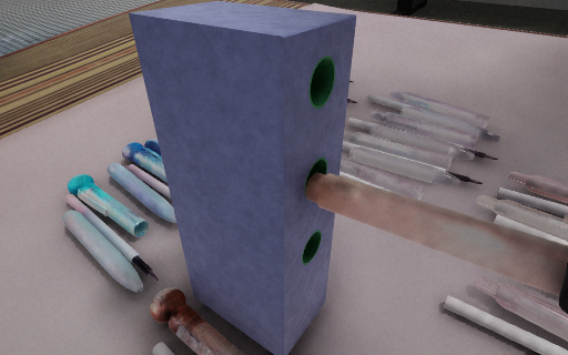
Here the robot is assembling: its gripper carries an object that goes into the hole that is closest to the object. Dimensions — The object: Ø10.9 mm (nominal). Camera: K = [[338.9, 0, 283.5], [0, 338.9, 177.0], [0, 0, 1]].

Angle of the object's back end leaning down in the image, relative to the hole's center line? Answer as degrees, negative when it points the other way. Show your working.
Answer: Leading end at (313, 186)
50 mm back along its center line: (494, 247)
If it were straight, that would be at (490, 256)
The difference has a component of 9.7 px up in the image
At about 4.2 px/mm, that's 9.7 / 4.2 = 2.3 mm
Its back end leans asin(2.3 / 50) = 3° that way, so its leading end points down in the image
Answer: -3
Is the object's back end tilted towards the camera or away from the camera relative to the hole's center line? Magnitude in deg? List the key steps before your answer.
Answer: If it were straight, the object would be seen about 66° from end-on
It's seen about 63° from end-on
Its back end leans 66 - 63 = 3° towards the camera, so its leading end points away from the camera
Answer: 3 degrees towards
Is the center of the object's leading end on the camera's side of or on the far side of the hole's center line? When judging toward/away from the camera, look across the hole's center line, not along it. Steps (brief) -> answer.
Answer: Leading end at (313, 186), hole at (316, 178)
Gap along the axis ≈ 1.2 mm
Pushed straight in, it lands at (310, 185)
Its miss has a component of 3.1 px towards the camera
Scale that way ≈ 1.29 px/mm
Offset = 3.1 / 1.29 = 2.4 mm
Answer: Camera's side
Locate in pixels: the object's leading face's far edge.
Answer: (319, 188)
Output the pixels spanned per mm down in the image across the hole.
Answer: 3.1
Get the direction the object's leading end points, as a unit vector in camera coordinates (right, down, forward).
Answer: [-0.80, -0.27, 0.53]
